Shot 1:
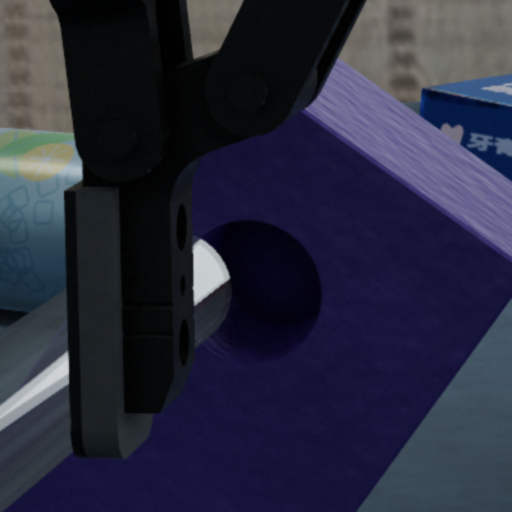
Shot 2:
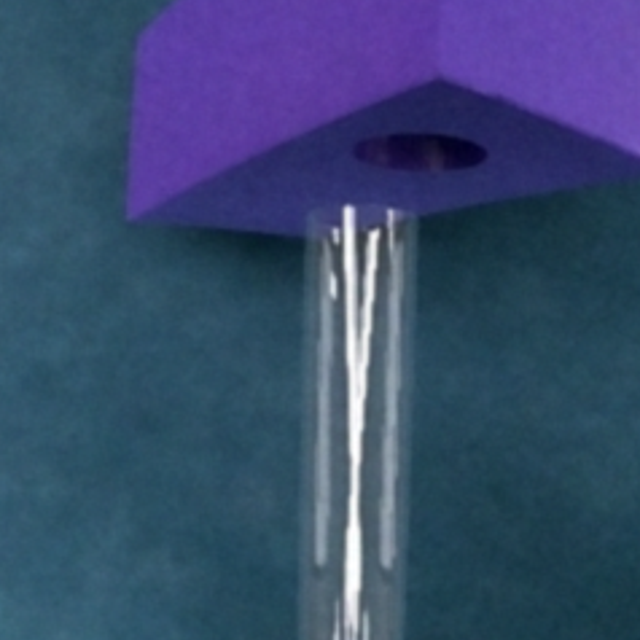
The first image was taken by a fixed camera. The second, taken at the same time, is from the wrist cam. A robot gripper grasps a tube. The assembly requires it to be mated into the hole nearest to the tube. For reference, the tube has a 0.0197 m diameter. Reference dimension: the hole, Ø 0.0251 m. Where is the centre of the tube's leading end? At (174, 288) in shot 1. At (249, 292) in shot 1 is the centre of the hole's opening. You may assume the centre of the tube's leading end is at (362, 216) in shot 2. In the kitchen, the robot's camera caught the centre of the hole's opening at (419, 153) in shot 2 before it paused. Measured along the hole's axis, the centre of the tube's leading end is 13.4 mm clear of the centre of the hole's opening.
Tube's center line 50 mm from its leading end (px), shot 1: (104, 340)
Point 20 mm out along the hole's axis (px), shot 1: (226, 315)
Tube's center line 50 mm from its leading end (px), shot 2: (354, 492)
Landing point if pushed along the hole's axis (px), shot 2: (364, 146)
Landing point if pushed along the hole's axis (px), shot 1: (190, 274)
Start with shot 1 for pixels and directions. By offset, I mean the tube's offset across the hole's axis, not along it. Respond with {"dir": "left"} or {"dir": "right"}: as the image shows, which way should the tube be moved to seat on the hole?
{"dir": "right"}
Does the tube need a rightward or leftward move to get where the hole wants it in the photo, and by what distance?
Rightward, 10.2 mm
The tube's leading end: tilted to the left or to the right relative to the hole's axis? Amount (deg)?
0 deg
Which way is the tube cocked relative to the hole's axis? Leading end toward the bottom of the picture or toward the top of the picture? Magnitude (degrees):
Down, 2 deg
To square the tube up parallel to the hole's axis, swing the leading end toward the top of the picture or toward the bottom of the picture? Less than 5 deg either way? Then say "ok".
ok
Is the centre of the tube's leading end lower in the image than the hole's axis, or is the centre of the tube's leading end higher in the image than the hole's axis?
Higher
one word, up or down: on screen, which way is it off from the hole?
up
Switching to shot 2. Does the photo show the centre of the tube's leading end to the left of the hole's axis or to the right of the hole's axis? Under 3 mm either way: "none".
Left
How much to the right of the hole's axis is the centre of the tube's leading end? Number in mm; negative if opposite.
-10.0
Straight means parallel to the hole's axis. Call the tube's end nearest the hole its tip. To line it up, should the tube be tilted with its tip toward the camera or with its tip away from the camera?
Tilt it 2° with its tip toward the camera.
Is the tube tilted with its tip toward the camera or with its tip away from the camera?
It's tilted 2° with its tip away from the camera.
